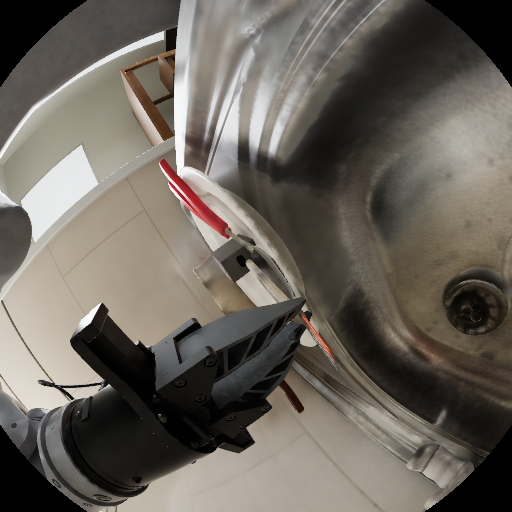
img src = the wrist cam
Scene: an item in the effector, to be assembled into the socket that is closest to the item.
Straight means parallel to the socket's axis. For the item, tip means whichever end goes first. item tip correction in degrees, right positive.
-9.7

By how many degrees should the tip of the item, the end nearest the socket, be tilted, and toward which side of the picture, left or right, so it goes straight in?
9.7° to the left

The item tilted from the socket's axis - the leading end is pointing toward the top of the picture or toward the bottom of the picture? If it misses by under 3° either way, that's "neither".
neither

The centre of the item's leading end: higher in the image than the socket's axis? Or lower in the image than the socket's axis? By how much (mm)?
1.7 mm higher
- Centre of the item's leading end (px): [250, 264]
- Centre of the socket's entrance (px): [241, 261]
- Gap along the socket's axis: 18.9 mm
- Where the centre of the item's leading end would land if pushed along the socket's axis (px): [242, 259]
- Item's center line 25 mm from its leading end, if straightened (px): [262, 272]
